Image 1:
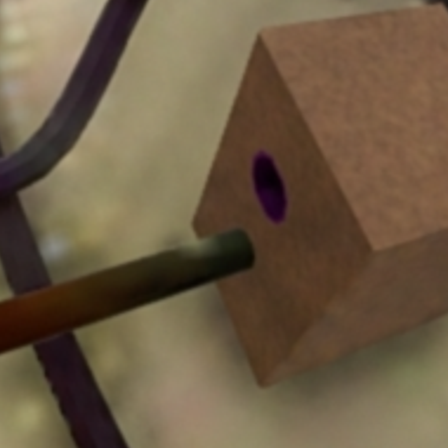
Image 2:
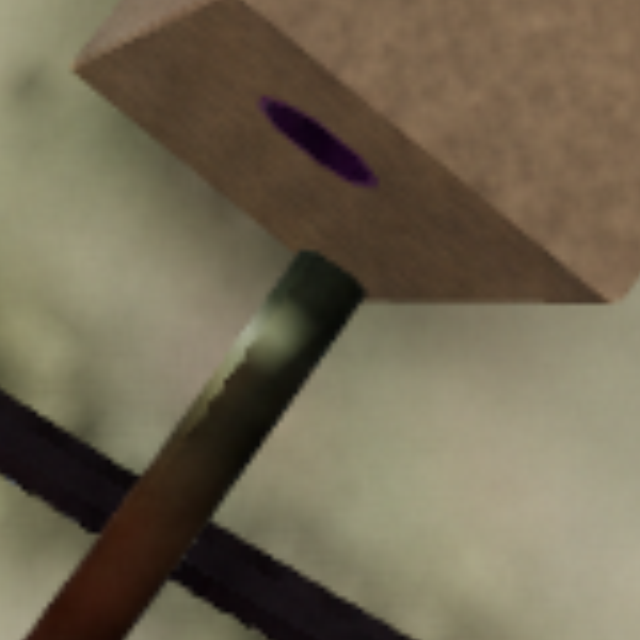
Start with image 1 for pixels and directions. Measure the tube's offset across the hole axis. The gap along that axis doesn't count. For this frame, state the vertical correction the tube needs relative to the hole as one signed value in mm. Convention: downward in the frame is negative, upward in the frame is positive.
+6.2 mm
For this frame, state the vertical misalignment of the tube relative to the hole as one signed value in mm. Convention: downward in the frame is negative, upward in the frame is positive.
-6.2 mm
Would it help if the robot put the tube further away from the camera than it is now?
Yes
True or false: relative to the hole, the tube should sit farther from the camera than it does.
True
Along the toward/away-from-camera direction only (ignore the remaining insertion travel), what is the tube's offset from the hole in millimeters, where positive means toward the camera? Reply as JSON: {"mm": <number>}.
{"mm": 1.2}
